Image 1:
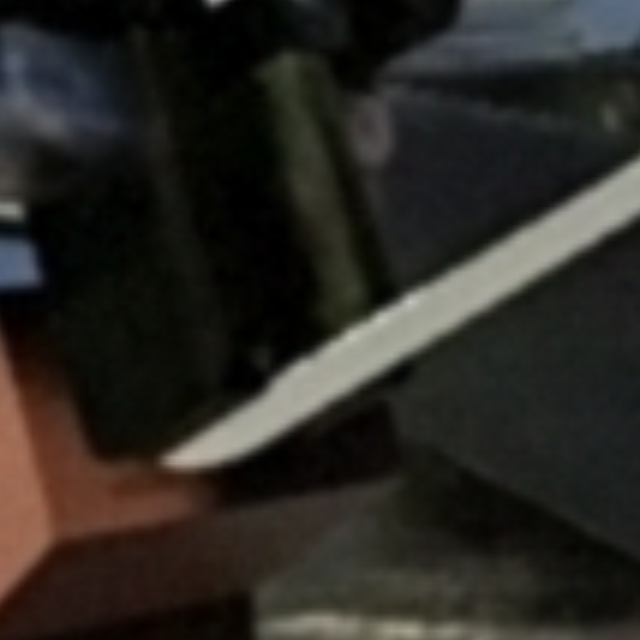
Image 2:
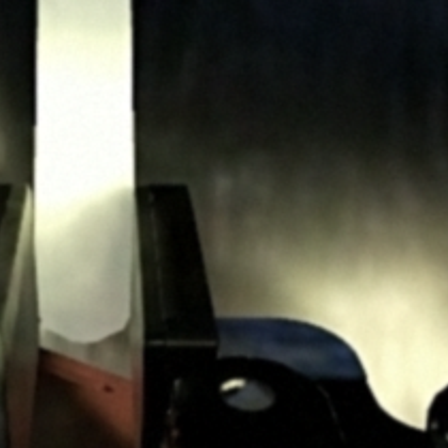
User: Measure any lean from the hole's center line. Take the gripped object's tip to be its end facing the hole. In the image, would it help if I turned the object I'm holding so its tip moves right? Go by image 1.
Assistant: Yes
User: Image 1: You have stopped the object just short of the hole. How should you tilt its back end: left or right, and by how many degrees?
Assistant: Left, 21°
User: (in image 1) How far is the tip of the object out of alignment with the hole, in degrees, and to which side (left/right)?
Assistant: 21 degrees, left
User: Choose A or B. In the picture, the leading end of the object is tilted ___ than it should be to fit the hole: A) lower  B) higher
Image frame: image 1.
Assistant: A
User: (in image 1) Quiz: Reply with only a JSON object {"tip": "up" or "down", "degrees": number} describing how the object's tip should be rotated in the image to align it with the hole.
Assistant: {"tip": "up", "degrees": 11}
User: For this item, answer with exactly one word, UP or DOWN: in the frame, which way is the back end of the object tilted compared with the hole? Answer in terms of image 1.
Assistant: UP
